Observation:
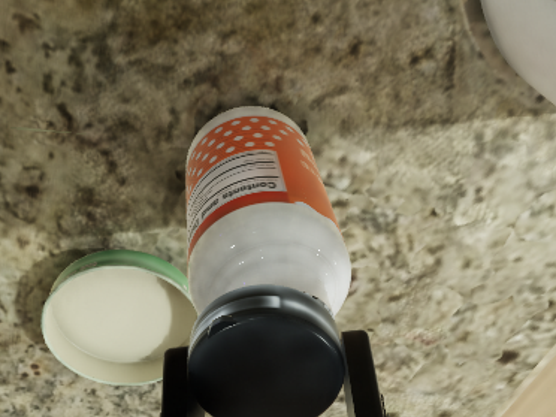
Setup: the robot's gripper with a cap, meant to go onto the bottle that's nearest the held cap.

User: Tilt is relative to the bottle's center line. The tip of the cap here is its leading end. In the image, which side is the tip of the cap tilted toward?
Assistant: Right
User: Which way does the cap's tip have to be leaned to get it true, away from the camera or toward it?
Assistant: Toward
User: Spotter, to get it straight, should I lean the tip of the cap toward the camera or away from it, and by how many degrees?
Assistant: Toward the camera, 5°
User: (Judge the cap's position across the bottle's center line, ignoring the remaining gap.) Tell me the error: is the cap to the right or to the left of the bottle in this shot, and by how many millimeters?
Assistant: To the left, 4.5 millimeters
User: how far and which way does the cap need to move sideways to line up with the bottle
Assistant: 4.5 mm right
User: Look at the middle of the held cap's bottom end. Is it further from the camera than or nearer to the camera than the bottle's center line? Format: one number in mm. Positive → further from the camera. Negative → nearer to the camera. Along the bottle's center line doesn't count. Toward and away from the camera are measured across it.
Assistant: -2.2
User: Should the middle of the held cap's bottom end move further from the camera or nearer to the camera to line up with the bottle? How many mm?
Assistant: 2.2 mm further
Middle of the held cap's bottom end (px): (264, 345)
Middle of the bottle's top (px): (279, 334)
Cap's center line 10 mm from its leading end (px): (265, 369)
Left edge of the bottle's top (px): (223, 343)
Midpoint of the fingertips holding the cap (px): (266, 360)
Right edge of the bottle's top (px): (336, 324)
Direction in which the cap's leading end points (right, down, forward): [0.04, -0.60, 0.80]
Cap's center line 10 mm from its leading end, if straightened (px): (268, 371)
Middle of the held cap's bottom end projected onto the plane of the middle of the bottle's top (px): (262, 330)
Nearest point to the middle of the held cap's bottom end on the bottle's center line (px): (281, 348)
